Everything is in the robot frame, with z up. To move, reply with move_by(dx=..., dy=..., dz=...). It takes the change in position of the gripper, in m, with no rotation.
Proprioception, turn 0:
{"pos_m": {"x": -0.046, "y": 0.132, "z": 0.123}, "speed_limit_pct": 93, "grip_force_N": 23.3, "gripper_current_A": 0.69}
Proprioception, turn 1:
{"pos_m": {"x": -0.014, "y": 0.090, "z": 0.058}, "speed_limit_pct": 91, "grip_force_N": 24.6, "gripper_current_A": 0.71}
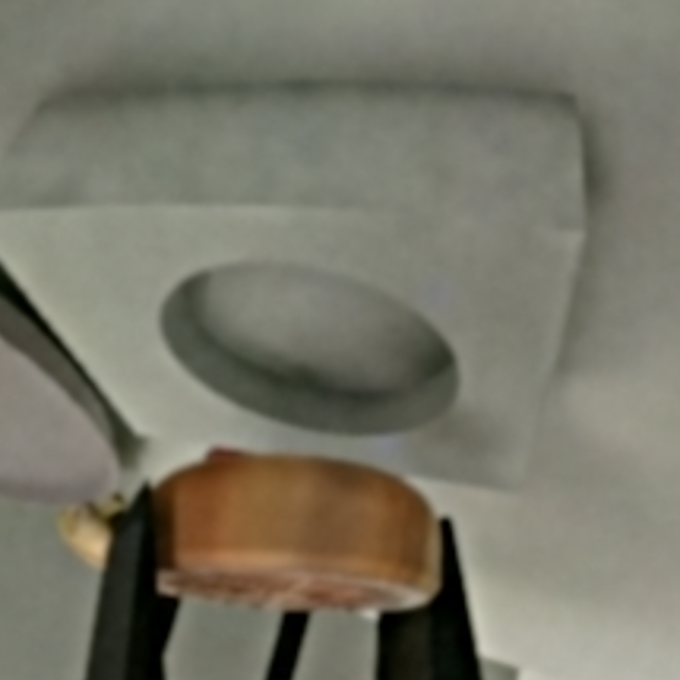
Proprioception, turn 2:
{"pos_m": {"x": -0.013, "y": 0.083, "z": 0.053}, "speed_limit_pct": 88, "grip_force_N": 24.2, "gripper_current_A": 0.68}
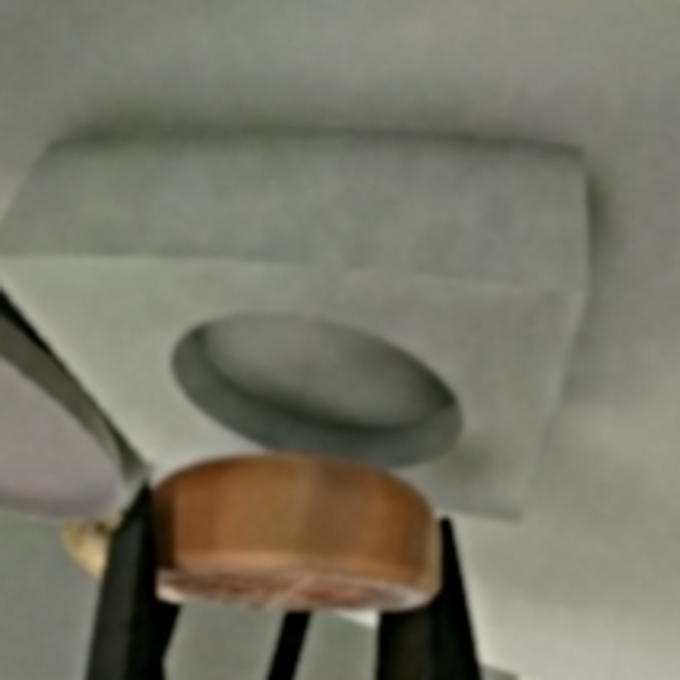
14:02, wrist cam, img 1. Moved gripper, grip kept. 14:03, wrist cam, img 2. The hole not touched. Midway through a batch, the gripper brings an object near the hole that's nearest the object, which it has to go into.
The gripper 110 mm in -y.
move_by(dx=0.000, dy=-0.110, dz=0.000)
